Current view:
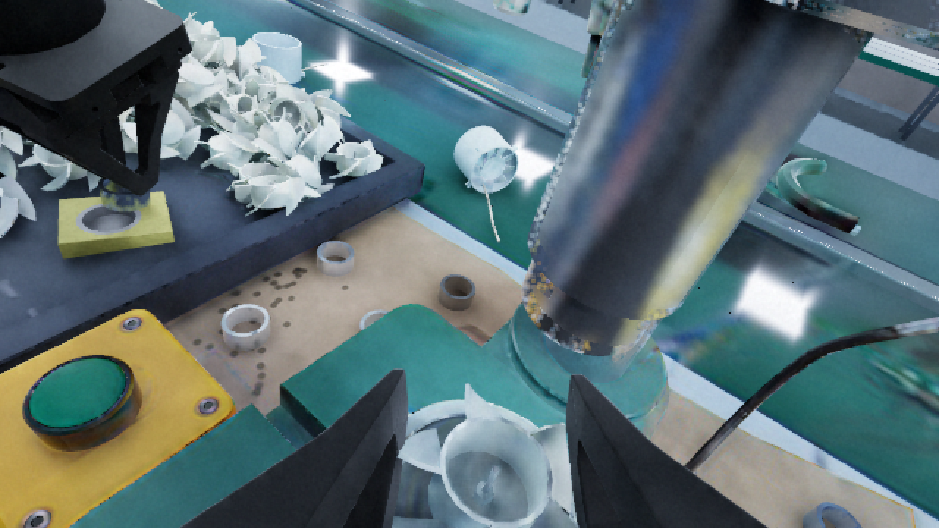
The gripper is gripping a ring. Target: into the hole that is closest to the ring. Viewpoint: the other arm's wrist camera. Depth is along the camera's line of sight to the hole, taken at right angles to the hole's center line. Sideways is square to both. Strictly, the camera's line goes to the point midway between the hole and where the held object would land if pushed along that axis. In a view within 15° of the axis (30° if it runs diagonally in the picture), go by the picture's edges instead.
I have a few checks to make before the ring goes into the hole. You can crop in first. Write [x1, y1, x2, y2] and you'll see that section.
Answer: [60, 150, 220, 310]
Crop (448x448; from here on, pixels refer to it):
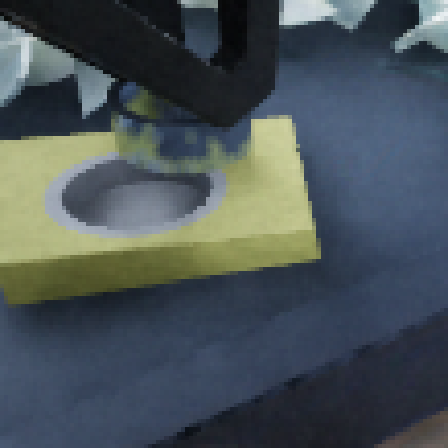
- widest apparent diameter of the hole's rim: 152 px
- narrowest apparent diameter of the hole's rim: 72 px
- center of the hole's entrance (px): (138, 191)
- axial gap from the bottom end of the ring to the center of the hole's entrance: 6.1 mm

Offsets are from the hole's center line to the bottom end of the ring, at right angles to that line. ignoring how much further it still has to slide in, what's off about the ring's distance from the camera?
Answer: it's too far

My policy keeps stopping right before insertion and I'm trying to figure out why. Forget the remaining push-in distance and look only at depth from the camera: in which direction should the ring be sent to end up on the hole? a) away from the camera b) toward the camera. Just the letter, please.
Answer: b

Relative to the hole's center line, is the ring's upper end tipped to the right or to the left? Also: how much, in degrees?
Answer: right, 4 deg
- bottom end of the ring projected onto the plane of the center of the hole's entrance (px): (192, 166)
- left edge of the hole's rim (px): (60, 202)
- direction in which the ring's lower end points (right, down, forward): [-0.27, 0.77, 0.58]
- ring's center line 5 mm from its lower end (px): (182, 121)
